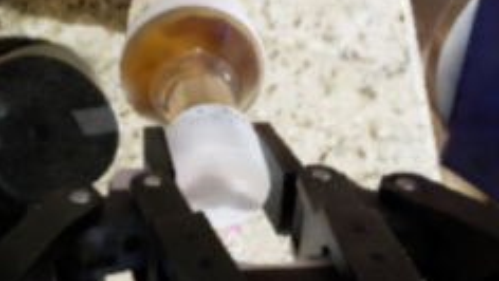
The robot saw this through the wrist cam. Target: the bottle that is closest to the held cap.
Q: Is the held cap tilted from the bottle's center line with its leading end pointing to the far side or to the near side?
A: Near side
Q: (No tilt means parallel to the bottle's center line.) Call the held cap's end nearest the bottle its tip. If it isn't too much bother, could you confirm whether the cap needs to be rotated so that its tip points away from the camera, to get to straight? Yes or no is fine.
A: Yes
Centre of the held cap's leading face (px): [209, 143]
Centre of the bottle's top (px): [206, 131]
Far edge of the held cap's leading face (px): [216, 178]
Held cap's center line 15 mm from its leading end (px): [214, 170]
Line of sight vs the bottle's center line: 29°
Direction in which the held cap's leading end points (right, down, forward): [0.03, -0.49, 0.87]
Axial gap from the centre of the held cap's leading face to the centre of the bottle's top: 7 mm
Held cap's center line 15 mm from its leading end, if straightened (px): [214, 167]
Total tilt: 5°
